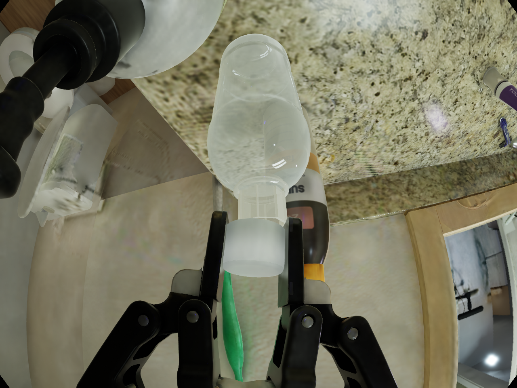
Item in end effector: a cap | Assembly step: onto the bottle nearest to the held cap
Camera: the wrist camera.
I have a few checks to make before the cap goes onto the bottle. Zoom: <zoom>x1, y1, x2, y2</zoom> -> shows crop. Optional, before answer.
<zoom>210, 190, 320, 300</zoom>
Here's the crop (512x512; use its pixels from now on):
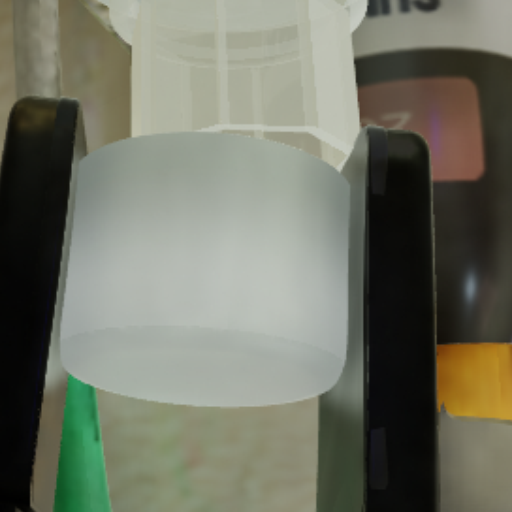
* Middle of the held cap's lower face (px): [210, 196]
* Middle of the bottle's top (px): [245, 166]
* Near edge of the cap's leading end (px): [207, 130]
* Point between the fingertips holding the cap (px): [214, 153]
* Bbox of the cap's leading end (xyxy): [68, 129, 353, 248]
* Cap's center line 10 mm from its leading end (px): [204, 289]
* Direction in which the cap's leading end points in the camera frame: [0.05, -0.83, 0.56]
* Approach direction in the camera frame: [-0.04, -0.88, 0.47]
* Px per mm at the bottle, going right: 9.9
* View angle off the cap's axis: 66°
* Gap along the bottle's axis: 0.26 cm
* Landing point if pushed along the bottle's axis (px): [210, 172]
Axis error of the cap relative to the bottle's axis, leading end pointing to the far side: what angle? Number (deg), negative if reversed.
6
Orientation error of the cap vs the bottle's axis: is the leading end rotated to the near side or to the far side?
Far side
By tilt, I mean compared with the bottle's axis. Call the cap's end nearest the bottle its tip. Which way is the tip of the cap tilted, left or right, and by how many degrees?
Right, 5 degrees
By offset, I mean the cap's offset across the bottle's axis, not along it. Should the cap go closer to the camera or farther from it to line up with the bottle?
Closer
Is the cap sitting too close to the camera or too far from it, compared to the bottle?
Too far
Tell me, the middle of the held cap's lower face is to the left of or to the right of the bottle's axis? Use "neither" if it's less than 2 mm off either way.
Left
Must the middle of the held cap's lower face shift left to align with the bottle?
No
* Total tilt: 8°
